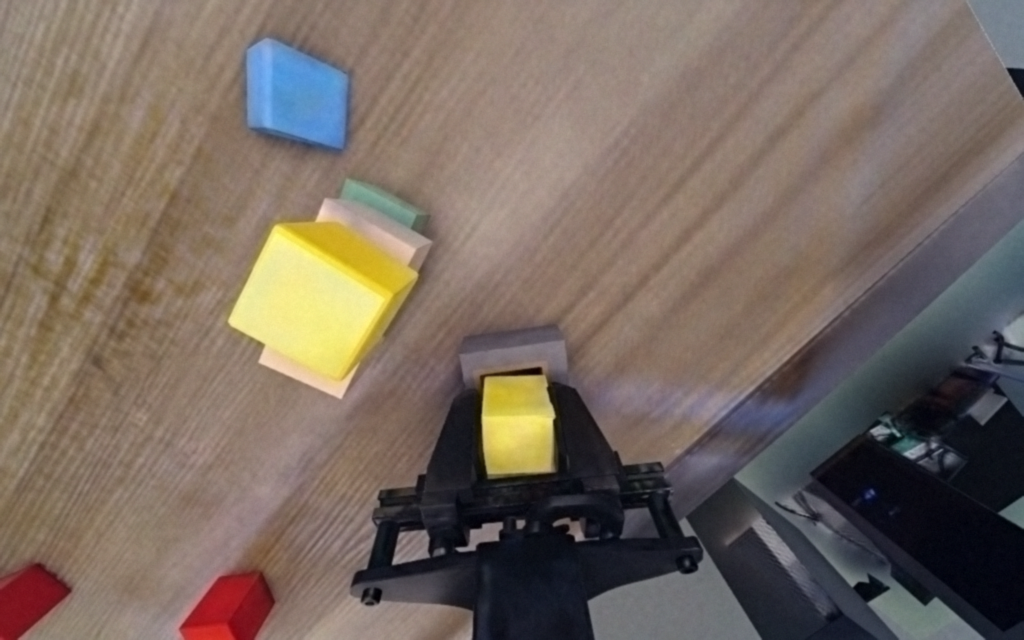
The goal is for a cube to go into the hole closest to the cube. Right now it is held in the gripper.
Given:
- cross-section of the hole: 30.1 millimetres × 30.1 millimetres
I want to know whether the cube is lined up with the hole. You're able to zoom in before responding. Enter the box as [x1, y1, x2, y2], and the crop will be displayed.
[450, 320, 590, 460]
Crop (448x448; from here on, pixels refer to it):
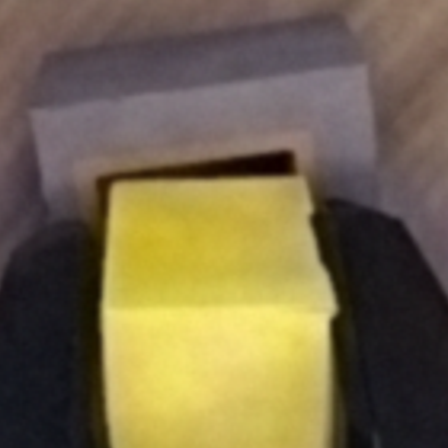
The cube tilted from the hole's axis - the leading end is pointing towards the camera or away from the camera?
towards
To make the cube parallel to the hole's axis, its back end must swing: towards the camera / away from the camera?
towards
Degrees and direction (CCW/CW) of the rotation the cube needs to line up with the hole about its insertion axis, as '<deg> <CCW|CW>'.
7 CCW
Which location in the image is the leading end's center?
[208, 258]
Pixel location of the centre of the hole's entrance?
[206, 251]
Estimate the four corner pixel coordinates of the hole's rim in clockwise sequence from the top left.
[94, 176], [294, 149], [313, 321], [124, 347]
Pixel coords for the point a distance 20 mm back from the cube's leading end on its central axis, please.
[215, 347]
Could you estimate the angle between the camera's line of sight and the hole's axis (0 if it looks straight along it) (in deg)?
31
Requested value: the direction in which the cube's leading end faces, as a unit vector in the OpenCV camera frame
[-0.04, -0.37, 0.93]
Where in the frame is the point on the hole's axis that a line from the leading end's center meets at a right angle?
[207, 255]
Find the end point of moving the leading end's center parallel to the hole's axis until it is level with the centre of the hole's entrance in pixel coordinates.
[208, 254]
